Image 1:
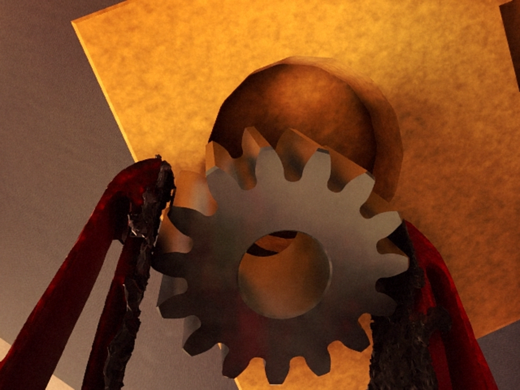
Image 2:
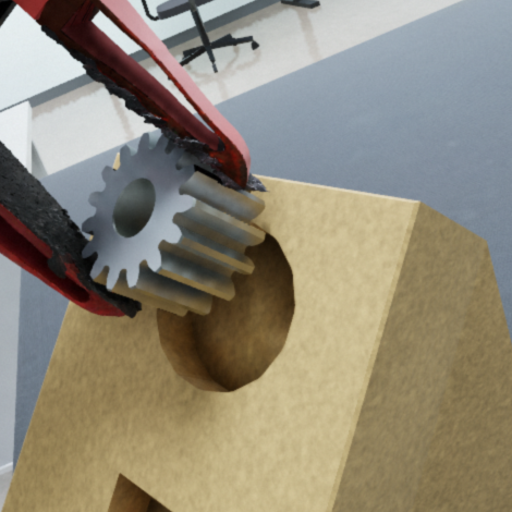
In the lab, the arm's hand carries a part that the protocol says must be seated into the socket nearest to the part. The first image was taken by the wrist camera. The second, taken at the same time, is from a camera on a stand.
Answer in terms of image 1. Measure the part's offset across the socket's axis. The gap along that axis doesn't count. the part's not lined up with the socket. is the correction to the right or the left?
to the right
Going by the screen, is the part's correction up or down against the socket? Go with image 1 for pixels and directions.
The correction is up on the screen.
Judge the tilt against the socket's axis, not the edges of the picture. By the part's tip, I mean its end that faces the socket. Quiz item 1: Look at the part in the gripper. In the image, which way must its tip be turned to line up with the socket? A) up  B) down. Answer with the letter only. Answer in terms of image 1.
B
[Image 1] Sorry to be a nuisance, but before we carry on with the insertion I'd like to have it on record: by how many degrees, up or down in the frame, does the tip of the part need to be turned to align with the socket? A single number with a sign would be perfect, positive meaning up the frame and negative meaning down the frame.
-6°
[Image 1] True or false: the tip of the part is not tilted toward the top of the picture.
False
